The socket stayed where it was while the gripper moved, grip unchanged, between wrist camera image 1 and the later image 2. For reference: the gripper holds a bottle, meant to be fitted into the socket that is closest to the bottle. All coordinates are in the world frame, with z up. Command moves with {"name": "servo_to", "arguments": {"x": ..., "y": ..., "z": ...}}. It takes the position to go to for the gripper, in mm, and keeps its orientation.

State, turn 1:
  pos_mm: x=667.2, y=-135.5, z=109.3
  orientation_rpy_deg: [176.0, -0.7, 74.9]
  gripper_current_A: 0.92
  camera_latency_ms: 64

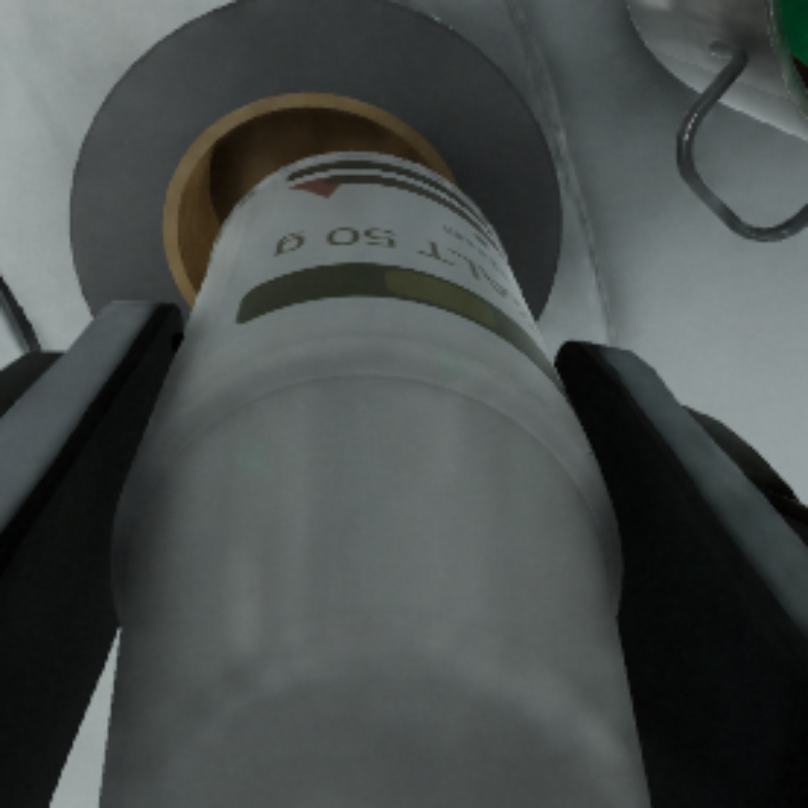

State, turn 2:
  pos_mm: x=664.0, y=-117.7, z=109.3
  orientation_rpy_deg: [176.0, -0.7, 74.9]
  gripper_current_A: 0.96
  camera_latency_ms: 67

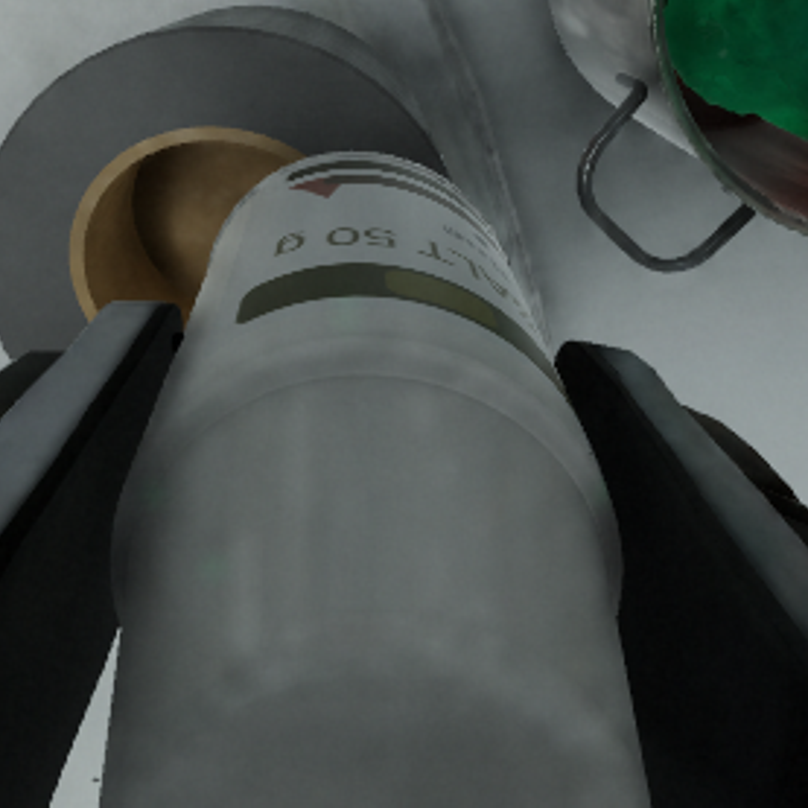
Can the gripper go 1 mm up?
{"name": "servo_to", "arguments": {"x": 664.0, "y": -117.7, "z": 110.3}}
